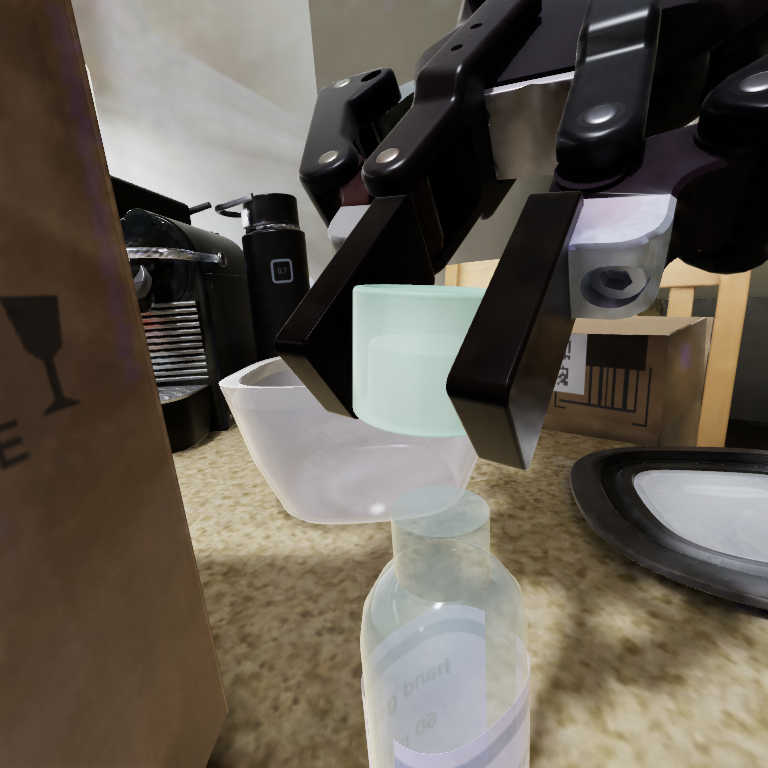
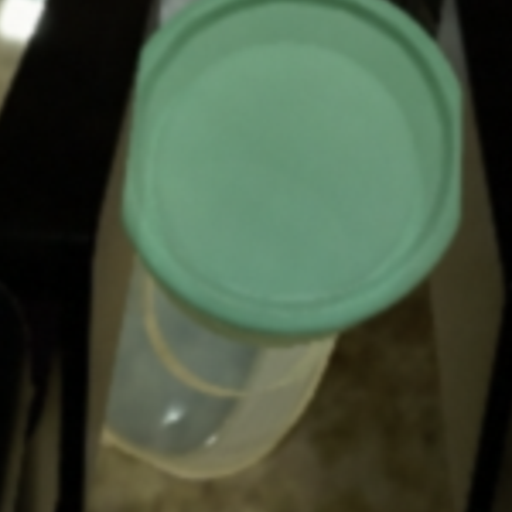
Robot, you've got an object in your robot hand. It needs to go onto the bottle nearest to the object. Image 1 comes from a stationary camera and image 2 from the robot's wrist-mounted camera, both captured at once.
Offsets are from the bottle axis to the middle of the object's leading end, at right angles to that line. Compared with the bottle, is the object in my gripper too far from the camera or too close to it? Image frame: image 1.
It's too close to the camera.
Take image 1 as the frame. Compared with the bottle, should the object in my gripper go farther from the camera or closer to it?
It should go farther from the camera.
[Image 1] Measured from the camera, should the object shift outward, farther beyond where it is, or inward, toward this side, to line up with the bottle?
Outward
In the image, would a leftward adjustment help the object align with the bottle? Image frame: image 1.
No
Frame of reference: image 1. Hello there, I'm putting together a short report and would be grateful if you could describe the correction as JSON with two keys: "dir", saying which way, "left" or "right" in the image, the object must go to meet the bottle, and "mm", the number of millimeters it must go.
{"dir": "right", "mm": 1.7}
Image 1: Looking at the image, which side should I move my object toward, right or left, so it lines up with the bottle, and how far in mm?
Right, 1.7 mm
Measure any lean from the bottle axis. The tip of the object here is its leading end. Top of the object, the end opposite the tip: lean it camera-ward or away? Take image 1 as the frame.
Away
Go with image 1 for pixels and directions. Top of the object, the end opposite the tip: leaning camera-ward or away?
Camera-ward
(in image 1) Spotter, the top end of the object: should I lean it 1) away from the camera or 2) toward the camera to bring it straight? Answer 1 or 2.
1
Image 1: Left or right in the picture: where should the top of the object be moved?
Left
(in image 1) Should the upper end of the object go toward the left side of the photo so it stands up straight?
Yes
